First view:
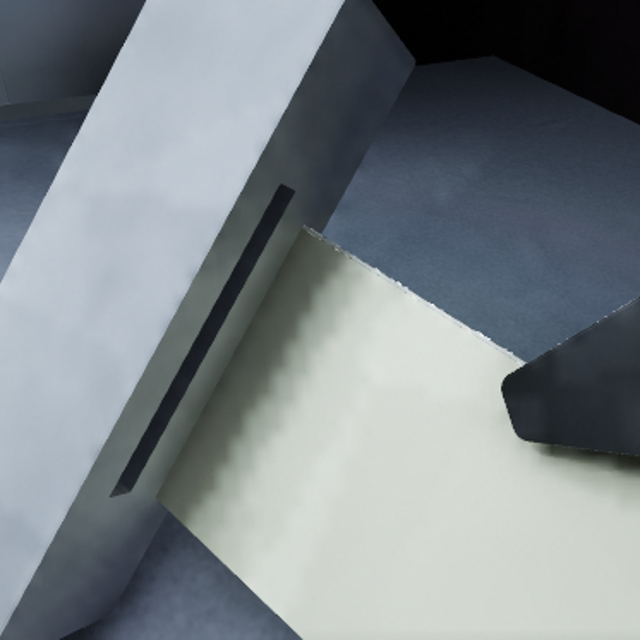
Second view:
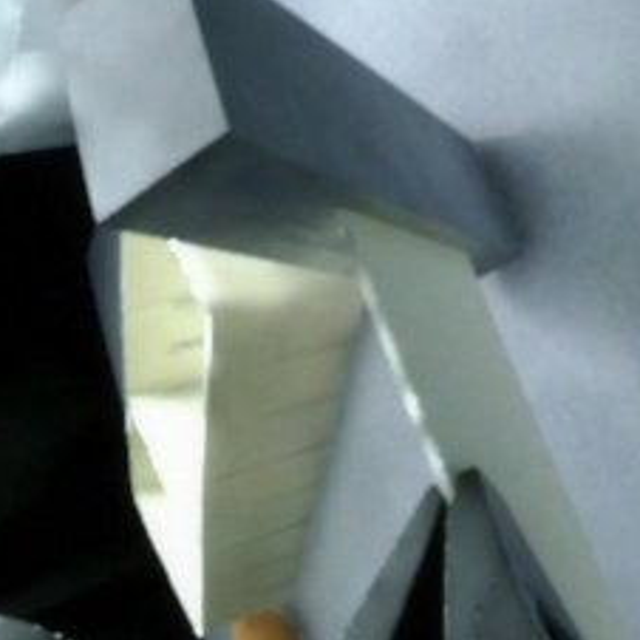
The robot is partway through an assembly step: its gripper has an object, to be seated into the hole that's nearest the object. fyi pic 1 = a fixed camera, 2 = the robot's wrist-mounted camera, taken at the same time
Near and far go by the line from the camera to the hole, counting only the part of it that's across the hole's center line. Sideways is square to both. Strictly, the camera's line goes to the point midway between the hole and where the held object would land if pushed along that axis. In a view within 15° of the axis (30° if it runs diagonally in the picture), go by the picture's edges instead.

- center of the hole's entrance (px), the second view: [363, 252]
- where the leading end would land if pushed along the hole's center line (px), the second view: [409, 234]
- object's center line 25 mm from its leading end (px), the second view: [451, 337]
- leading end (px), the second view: [410, 235]
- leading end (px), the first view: [230, 362]
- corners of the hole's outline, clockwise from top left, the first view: [280, 183], [295, 190], [130, 492], [108, 498]
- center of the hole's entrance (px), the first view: [202, 344]

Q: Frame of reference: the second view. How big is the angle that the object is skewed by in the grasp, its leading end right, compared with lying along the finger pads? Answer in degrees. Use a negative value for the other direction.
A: 0

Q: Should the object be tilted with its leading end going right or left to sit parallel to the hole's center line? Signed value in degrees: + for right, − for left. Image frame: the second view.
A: -1
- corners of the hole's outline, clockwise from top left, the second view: [267, 235], [287, 223], [432, 265], [416, 273]

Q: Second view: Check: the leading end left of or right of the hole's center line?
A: right

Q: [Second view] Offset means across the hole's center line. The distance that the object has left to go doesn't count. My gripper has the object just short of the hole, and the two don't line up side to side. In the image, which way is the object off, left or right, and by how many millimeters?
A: Right, 11 mm

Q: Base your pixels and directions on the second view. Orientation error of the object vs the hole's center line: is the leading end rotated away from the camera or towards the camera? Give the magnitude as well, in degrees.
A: 0°
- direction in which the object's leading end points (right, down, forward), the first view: [-0.81, -0.49, 0.32]
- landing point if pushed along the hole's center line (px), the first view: [229, 362]
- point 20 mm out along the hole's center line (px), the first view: [275, 400]
